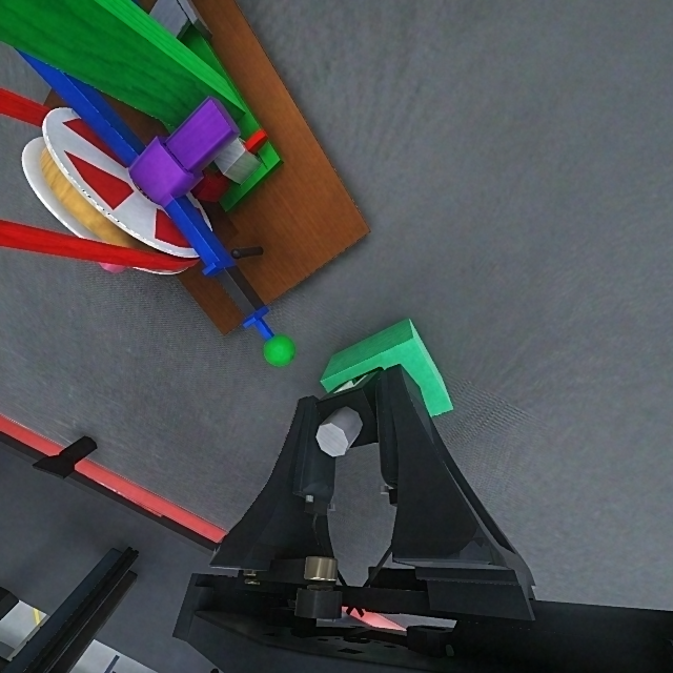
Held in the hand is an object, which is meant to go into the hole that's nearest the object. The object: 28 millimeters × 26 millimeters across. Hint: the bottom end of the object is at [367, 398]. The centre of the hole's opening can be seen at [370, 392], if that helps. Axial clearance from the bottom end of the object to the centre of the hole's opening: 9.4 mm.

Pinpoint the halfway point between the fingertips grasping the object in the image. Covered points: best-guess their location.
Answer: [355, 393]
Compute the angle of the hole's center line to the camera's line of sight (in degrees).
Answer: 34°
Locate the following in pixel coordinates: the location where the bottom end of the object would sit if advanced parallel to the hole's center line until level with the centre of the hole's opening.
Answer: [369, 389]
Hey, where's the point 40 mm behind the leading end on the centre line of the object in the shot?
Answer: [338, 432]
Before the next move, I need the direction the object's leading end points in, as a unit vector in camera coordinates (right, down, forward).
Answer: [0.43, -0.15, 0.89]
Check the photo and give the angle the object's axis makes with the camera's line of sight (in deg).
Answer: 29°
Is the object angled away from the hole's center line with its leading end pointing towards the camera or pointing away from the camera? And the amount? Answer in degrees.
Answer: away, 10°
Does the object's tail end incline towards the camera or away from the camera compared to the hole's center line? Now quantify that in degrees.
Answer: towards, 10°
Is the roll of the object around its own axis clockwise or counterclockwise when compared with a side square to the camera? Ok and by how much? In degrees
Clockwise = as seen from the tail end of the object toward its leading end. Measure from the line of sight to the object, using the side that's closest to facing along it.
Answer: clockwise, 28°
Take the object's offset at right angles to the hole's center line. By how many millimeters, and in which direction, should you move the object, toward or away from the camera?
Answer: 2.3 mm away from the camera
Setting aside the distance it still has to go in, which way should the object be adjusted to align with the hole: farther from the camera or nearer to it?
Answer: Farther
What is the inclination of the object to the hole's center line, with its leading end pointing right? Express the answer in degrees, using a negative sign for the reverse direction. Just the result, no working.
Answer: 15
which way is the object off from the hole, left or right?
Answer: left
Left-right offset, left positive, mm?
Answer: 1.4 mm
